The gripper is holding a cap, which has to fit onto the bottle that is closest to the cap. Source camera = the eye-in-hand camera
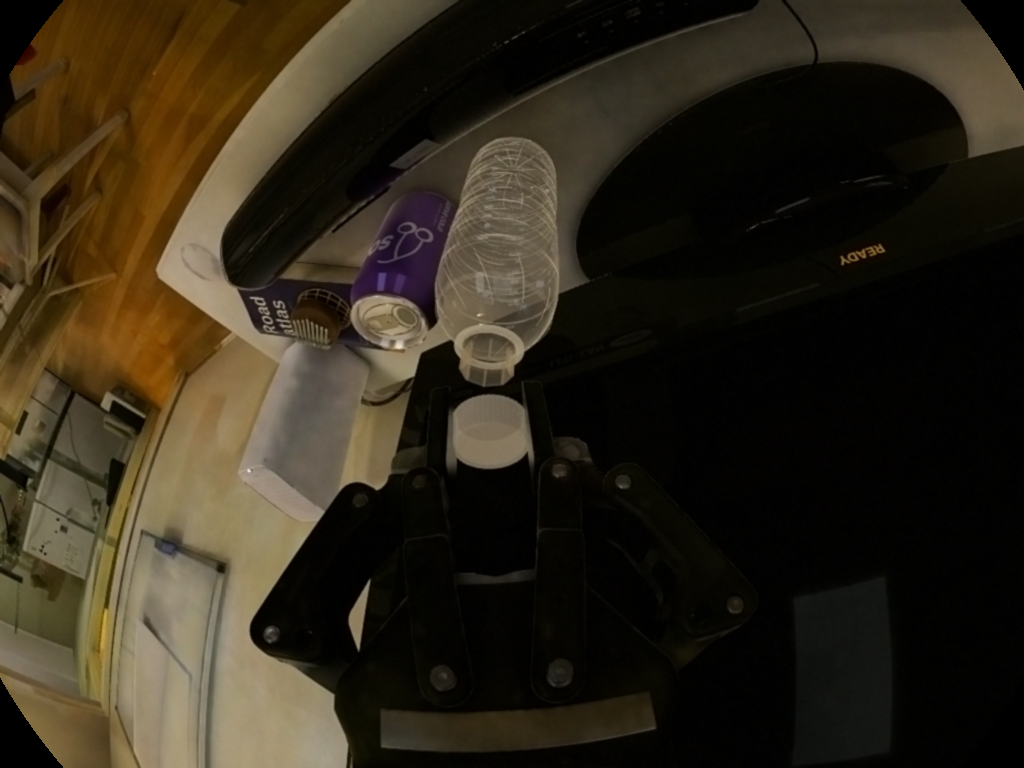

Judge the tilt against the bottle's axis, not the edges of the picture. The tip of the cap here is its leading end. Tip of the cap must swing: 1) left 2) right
2
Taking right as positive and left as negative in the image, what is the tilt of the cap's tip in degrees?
-6°
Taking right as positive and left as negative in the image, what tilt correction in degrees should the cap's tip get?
6°
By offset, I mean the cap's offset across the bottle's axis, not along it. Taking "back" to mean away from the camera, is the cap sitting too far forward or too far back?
too far forward
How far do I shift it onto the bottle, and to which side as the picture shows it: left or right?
3 mm to the left
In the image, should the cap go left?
Yes
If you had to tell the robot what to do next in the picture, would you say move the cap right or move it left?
I'd say move it left.
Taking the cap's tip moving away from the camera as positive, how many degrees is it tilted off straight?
14°
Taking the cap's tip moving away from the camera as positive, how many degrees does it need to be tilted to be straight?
-14°
